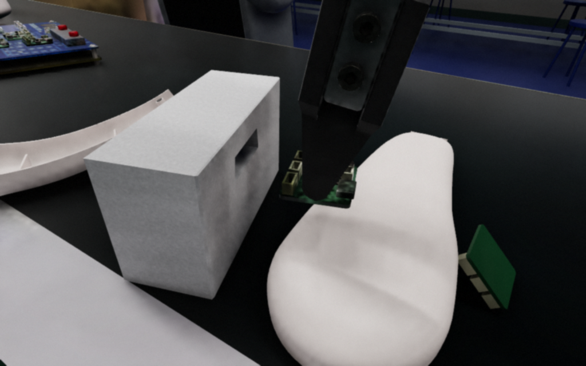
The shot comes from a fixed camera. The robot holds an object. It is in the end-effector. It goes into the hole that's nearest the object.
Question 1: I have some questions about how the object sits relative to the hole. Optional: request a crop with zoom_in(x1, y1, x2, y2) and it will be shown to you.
zoom_in(130, 30, 430, 330)
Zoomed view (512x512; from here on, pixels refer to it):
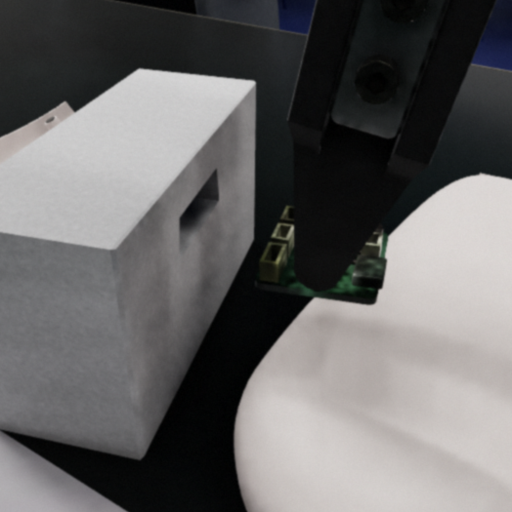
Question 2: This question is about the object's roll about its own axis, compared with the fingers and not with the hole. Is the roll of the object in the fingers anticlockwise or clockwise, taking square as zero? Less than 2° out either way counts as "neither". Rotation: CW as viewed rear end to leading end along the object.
neither
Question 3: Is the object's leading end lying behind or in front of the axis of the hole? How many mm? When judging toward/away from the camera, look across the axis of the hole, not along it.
in front, 17.8 mm
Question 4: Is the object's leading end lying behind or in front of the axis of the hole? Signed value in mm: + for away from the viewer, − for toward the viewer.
-17.8
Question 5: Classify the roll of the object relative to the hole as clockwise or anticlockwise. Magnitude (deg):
0°
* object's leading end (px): [269, 242]
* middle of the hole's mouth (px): [200, 209]
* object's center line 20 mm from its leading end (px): [368, 255]
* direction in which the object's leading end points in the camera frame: [-0.97, -0.13, 0.20]
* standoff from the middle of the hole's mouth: 20.9 mm
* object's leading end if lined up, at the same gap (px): [286, 222]
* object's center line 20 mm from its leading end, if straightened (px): [368, 257]
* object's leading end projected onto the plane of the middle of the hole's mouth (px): [171, 228]
